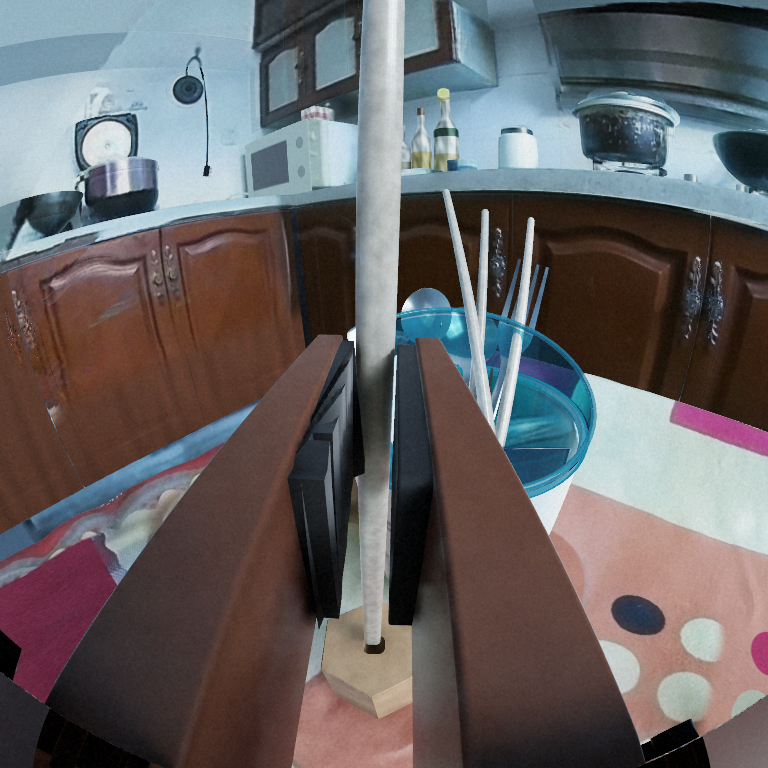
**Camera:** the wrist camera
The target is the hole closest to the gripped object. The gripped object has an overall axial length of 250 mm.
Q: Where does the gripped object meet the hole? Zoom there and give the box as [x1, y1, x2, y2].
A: [330, 570, 430, 670]
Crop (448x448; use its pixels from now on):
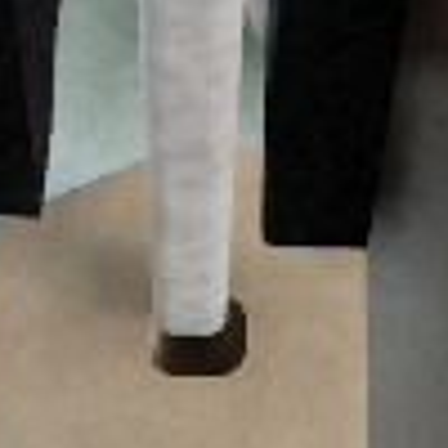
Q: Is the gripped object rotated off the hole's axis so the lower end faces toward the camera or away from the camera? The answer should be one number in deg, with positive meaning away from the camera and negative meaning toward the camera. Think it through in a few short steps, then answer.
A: Lower end at (190, 305)
50 mm back along its center line: (191, 82)
If it were straight, that would be at (140, 23)
The difference has a component of 62.8 px toward the camera
At about 10.91 px/mm, that's 62.8 / 10.91 = 5.8 mm
Its top leans asin(5.8 / 50) = 7° that way, so its lower end points away from the camera
So: 7
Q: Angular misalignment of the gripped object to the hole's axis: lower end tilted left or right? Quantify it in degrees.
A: Left, 3°
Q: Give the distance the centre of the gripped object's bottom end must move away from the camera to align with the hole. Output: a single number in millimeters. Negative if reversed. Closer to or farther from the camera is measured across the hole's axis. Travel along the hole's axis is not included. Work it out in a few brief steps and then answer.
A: Lower end at (190, 305), hole at (198, 335)
Gap along the axis ≈ 5.6 mm
Pushed straight in, it lands at (194, 328)
Its miss has a component of 7.4 px away from the camera
Scale that way ≈ 8.65 px/mm
Offset = 7.4 / 8.65 = 0.9 mm
So: -0.9
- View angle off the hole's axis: 25°
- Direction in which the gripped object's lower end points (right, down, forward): [-0.03, 0.85, 0.52]
